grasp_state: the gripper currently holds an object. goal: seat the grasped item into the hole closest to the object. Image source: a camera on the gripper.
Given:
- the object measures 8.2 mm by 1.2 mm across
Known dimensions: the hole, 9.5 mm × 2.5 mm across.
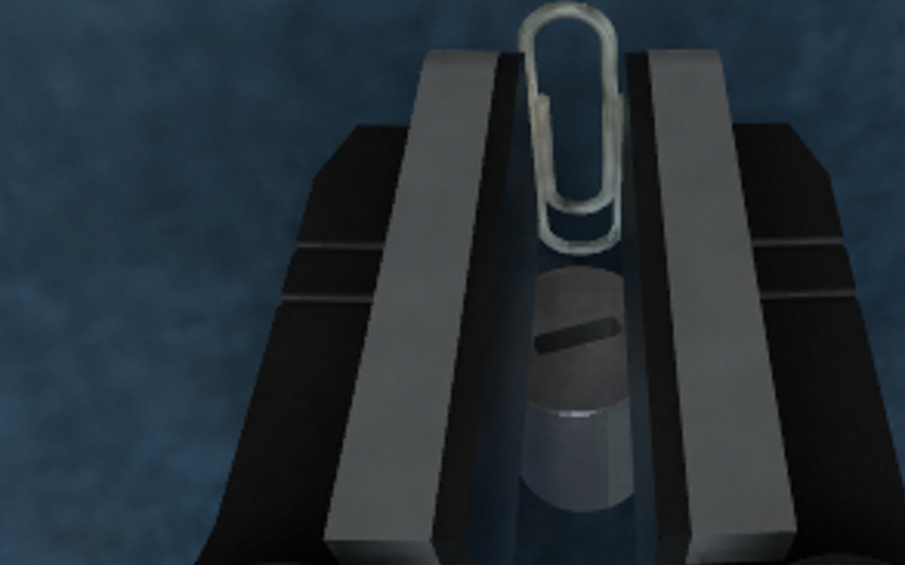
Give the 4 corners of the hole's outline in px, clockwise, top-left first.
(531, 336), (616, 314), (623, 333), (537, 356)
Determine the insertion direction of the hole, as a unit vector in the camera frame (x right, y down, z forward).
[0.00, 0.60, 0.80]
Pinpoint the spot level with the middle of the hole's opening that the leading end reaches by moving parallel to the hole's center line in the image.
(586, 337)
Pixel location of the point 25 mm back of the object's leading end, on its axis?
(574, 43)
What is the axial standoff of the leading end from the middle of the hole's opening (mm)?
15 mm
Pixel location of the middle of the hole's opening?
(577, 335)
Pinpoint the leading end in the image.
(581, 252)
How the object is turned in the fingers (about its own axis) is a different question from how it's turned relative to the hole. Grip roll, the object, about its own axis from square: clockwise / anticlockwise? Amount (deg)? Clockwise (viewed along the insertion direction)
Anticlockwise, 1°
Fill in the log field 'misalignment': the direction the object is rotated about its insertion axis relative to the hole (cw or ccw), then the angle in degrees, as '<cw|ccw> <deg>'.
cw 15
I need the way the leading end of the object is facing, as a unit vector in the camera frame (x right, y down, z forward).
[-0.01, 0.61, 0.79]
